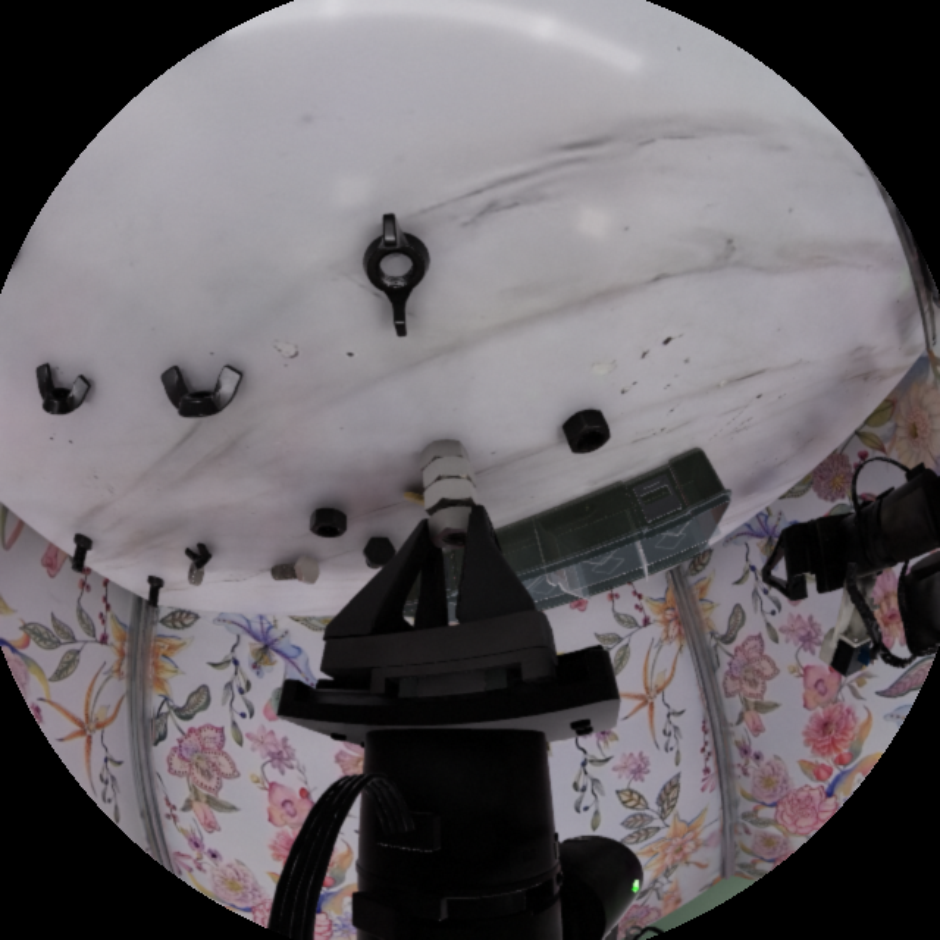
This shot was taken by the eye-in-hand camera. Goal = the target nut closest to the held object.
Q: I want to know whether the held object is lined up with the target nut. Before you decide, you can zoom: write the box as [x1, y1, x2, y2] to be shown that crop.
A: [380, 440, 530, 590]
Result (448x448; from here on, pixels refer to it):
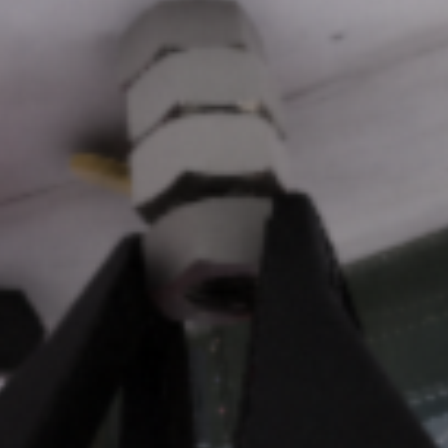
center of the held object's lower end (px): (220, 229)
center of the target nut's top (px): (218, 212)
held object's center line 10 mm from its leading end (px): (228, 285)
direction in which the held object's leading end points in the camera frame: [-0.14, -0.82, 0.56]
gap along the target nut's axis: 1.6 mm
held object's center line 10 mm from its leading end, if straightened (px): (228, 286)
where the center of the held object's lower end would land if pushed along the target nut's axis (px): (218, 220)
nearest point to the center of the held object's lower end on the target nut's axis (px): (219, 221)

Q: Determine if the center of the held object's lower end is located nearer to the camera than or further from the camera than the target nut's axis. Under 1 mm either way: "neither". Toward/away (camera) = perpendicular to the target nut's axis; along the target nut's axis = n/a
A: further

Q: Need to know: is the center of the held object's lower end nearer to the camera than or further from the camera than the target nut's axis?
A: further
